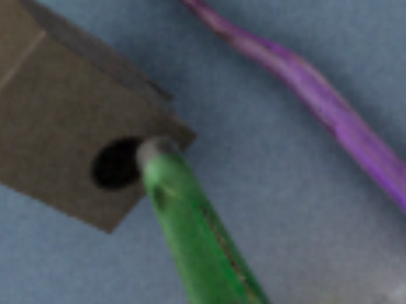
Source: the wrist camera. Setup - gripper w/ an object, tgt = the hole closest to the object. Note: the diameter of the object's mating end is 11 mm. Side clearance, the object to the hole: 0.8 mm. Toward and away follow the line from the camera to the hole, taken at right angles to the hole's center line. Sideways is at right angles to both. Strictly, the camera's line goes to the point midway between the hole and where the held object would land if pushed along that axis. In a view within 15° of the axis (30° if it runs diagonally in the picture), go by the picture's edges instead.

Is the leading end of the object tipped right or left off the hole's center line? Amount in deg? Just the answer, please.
Right, 9°

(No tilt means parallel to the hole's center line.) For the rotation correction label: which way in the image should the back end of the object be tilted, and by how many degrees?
Right, 9°
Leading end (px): [154, 149]
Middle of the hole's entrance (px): [121, 164]
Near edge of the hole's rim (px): [107, 148]
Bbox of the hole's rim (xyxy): [94, 140, 146, 187]
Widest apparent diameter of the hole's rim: 58 px
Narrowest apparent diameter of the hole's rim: 41 px
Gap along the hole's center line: 2.5 mm
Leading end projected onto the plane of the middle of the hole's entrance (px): [149, 143]
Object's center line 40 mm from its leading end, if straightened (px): [252, 267]
